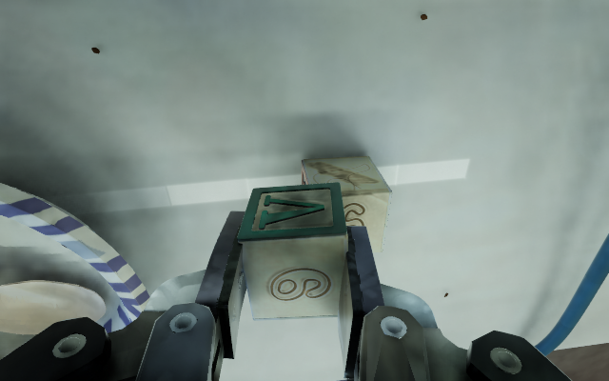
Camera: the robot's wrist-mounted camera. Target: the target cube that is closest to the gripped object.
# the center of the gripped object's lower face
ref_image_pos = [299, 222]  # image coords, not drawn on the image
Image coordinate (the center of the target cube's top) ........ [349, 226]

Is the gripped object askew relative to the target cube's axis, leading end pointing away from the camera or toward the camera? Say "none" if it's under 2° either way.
away
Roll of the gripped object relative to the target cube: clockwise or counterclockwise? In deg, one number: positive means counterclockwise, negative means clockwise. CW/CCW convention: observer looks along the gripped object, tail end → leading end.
4
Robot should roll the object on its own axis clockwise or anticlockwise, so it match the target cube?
clockwise
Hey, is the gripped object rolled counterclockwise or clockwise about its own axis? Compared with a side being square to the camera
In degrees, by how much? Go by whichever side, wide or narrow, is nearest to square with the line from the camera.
9° counterclockwise
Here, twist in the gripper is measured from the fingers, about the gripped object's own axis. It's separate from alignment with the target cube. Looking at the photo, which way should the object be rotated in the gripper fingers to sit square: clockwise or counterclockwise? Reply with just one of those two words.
clockwise
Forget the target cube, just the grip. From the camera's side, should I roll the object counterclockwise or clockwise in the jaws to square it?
clockwise
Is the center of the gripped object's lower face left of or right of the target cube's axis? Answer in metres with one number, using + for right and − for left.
-0.0175
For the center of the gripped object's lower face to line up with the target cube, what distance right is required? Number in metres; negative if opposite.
0.0175
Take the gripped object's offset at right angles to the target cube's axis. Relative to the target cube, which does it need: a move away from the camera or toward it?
away
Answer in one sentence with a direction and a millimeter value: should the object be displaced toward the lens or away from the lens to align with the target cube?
It should be displaced 12.4 mm away from the lens.
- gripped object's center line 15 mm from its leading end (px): [297, 248]
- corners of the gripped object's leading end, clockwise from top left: [252, 186], [339, 181], [342, 256], [263, 259]
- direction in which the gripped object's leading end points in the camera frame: [0.03, -0.46, 0.89]
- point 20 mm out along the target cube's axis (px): [363, 264]
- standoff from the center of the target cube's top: 0.0049 m
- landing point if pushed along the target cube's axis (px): [298, 214]
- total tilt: 11°
